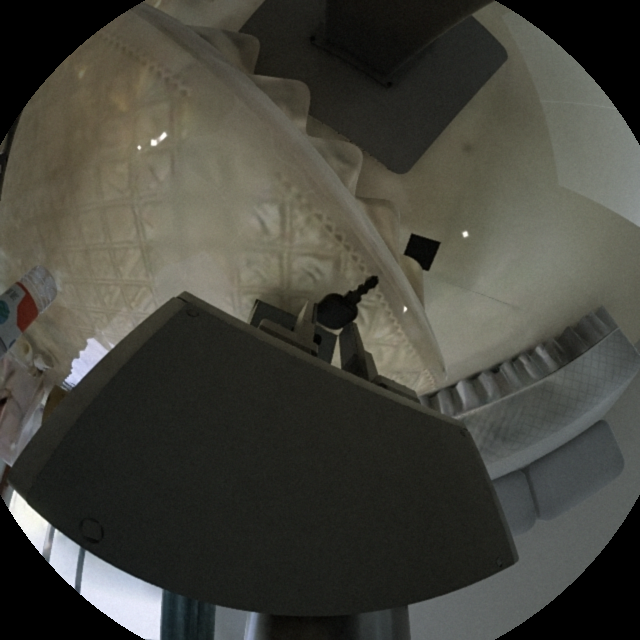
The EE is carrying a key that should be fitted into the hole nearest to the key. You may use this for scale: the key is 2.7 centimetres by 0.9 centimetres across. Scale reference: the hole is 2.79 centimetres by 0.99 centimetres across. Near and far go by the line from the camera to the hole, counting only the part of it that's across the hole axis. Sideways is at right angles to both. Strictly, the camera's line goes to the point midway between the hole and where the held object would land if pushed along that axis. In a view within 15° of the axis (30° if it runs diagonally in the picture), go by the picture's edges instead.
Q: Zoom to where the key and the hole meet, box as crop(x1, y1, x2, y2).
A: crop(260, 230, 420, 390)
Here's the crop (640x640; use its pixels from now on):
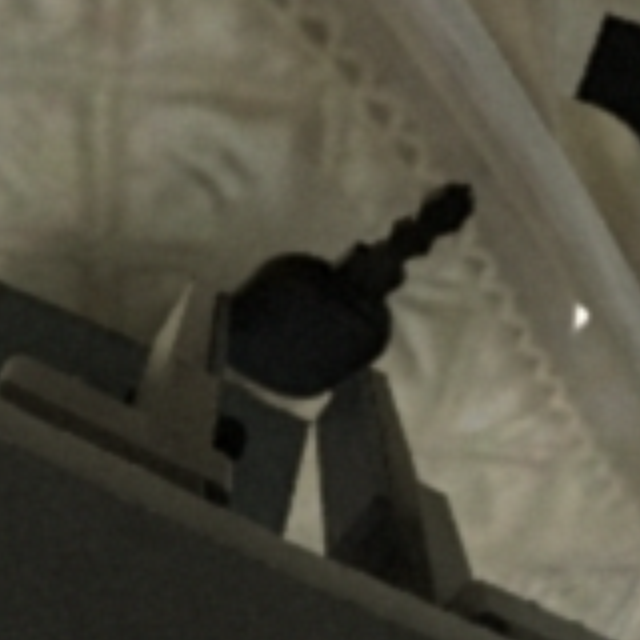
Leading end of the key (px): (250, 367)
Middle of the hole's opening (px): (186, 421)
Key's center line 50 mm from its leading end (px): (399, 248)
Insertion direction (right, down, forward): [-0.44, 0.28, 0.85]
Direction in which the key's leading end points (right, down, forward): [-0.45, 0.37, 0.81]
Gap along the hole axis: 19.8 mm
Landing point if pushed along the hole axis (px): (207, 393)
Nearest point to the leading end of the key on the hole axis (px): (228, 397)

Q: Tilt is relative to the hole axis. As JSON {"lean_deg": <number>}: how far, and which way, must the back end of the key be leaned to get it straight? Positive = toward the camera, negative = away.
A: {"lean_deg": 4}

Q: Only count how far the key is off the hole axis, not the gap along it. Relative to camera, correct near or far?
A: Near

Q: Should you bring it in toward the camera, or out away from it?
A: In toward the camera

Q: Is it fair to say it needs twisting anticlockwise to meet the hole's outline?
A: Yes

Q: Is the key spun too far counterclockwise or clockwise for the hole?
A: Clockwise

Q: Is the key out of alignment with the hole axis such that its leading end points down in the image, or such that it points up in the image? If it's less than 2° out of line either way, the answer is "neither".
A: Down

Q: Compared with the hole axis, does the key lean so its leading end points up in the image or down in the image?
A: Down

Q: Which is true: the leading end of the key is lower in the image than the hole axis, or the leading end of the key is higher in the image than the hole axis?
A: Higher
